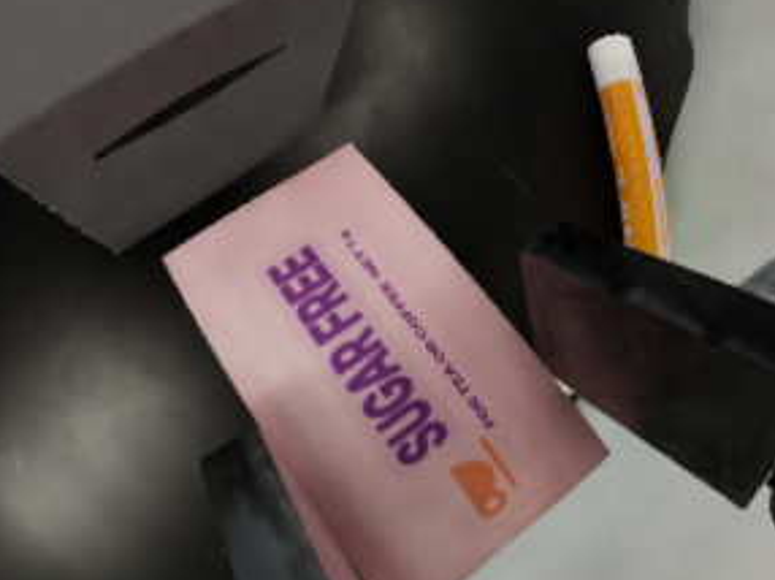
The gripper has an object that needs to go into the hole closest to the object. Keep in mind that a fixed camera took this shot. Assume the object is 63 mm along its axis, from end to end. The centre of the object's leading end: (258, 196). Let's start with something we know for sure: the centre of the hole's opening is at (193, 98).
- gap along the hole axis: 19.8 mm
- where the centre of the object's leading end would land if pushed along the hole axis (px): (190, 101)
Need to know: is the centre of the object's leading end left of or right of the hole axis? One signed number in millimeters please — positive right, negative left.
-0.7
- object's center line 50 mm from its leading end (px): (463, 476)
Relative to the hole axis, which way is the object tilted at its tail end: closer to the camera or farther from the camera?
closer
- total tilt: 18.3°
